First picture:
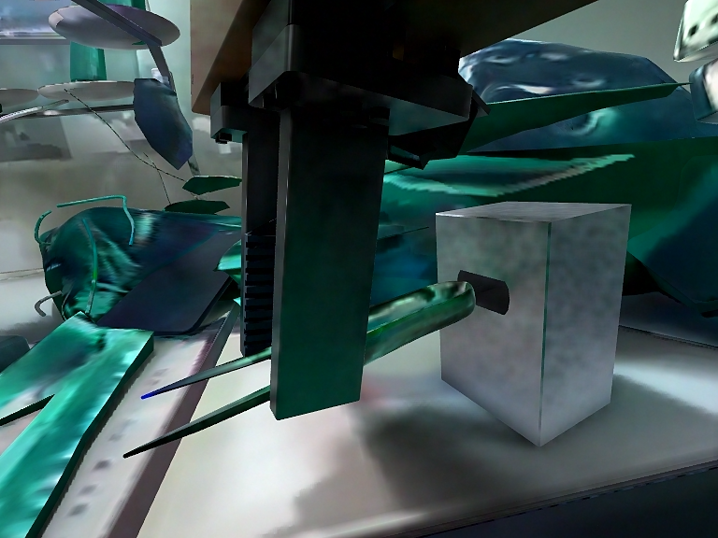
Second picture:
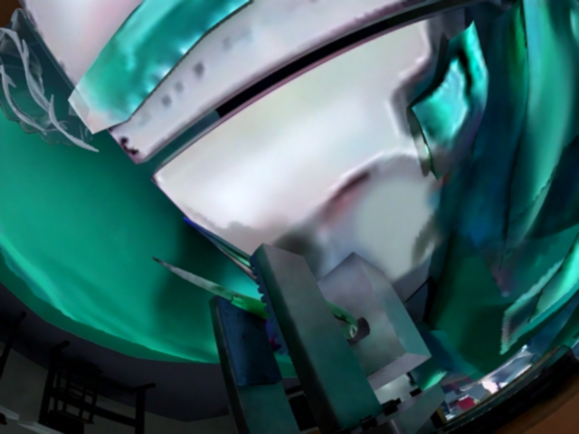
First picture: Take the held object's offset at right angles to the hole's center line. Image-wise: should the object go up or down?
Down
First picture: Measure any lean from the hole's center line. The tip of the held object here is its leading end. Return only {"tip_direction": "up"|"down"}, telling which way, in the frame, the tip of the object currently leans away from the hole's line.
{"tip_direction": "up"}
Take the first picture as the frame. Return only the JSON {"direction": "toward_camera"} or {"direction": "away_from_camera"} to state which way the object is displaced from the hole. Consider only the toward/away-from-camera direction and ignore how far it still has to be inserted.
{"direction": "away_from_camera"}
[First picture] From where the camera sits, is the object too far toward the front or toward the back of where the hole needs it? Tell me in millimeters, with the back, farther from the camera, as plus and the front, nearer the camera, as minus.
+3 mm
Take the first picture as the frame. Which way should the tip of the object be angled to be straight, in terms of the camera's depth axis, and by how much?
Away from the camera, 3°
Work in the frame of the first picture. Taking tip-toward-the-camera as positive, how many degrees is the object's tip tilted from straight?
3 degrees
